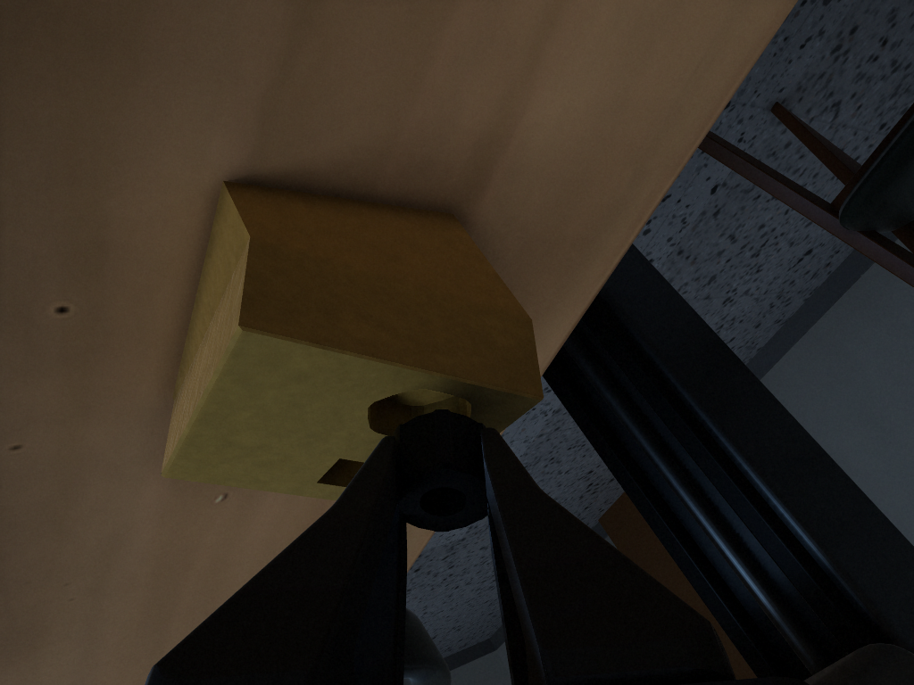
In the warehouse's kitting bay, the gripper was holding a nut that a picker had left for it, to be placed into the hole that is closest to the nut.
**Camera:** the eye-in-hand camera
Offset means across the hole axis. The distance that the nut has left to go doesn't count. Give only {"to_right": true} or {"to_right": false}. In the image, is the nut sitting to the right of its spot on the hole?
{"to_right": true}
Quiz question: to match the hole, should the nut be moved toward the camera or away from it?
Away from it
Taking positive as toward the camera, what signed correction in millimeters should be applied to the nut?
-3.4 mm
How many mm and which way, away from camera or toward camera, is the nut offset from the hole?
3.4 mm toward the camera.
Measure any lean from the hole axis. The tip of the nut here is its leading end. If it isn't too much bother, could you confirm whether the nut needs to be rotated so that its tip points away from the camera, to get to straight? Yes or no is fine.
No
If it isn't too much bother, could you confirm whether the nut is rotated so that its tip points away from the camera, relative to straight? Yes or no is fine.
Yes
